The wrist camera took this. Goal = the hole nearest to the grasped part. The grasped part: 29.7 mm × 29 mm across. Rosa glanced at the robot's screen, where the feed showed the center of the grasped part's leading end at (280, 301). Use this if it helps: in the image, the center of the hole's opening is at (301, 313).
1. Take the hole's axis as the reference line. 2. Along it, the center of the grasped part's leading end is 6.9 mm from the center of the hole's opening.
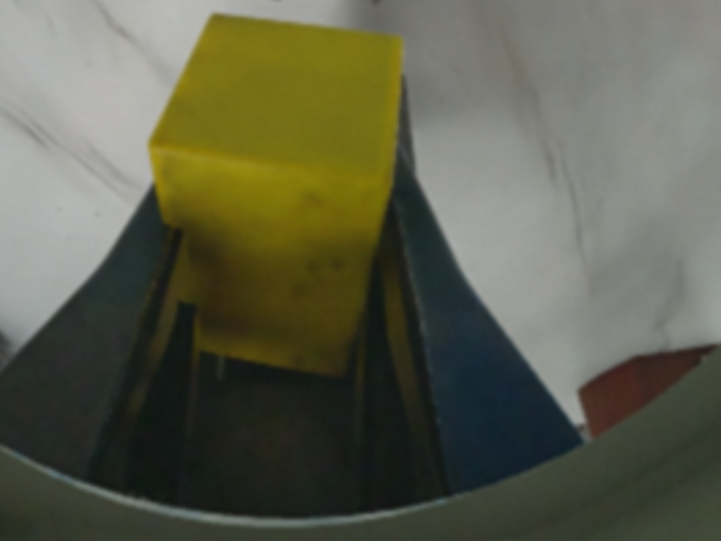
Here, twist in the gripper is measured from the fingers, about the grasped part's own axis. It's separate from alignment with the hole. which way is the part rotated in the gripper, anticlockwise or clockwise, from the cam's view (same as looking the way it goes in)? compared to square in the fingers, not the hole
clockwise

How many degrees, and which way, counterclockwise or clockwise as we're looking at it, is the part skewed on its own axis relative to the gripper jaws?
9 degrees clockwise

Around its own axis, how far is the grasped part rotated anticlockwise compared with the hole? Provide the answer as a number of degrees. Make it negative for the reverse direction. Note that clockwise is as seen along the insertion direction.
-9

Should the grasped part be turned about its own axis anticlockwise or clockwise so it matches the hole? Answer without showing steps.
Anticlockwise

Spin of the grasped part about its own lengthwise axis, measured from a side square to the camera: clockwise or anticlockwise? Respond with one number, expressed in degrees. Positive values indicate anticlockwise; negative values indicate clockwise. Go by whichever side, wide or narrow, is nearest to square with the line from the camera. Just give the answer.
-10

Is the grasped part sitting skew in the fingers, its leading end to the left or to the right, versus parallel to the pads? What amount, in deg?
0°

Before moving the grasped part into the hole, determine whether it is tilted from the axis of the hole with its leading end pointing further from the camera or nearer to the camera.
Nearer

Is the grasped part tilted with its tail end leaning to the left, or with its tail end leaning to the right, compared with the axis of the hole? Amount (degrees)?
Left, 1°

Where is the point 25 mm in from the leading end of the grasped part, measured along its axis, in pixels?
(283, 229)

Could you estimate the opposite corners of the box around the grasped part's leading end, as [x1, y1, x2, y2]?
[188, 231, 363, 378]

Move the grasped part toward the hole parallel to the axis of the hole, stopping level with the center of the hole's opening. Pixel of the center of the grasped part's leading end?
(280, 313)

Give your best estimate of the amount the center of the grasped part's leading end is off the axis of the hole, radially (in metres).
0.0044 m

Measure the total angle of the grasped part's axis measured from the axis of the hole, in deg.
7°
